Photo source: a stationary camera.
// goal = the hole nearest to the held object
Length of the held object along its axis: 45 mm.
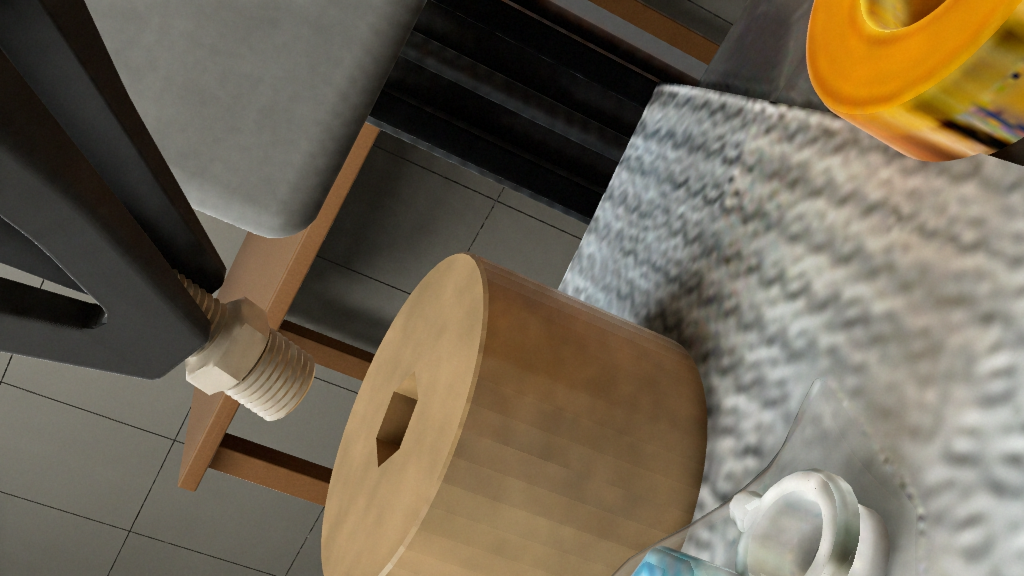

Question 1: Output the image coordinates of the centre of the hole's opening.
(396,418)
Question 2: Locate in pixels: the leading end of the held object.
(290,389)
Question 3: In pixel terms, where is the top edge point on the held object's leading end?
(312,356)
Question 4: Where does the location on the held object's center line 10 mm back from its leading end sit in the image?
(245,358)
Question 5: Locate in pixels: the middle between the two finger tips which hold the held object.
(195,326)
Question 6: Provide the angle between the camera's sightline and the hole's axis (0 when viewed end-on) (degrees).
73°
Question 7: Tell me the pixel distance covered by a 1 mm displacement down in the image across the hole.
5.9
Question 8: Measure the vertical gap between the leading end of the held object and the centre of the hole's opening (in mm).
17.8 mm
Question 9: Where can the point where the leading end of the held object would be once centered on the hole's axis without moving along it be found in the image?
(300,383)
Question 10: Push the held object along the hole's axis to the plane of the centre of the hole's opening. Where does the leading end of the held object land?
(384,423)
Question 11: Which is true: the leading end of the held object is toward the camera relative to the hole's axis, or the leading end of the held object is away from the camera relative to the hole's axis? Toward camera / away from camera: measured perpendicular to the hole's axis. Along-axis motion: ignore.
Away
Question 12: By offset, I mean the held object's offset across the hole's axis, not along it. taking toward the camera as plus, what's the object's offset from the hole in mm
-6.1 mm
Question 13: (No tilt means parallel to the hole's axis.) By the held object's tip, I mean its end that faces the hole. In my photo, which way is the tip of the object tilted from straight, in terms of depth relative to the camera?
Away from the camera
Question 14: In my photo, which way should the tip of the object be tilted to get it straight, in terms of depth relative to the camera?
Toward the camera
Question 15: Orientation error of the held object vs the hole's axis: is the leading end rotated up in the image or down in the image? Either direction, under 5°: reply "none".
Down
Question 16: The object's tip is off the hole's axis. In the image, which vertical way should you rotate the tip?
Up
